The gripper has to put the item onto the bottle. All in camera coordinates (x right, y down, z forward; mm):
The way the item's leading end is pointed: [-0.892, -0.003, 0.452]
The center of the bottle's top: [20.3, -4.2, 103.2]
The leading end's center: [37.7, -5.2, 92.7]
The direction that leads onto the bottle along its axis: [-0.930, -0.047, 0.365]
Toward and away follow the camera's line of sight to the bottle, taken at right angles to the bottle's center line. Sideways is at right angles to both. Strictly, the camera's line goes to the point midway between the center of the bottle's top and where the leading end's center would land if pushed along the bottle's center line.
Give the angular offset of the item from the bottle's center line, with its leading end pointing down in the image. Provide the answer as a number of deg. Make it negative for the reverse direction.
2.8
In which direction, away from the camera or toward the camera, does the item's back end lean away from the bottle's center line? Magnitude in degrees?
Toward, 5.4 degrees
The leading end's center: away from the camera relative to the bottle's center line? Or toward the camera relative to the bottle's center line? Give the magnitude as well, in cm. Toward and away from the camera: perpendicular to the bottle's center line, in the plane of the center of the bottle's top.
Toward, 0.33 cm
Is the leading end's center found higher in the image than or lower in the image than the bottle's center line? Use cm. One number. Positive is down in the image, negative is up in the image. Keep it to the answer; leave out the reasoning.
-0.21
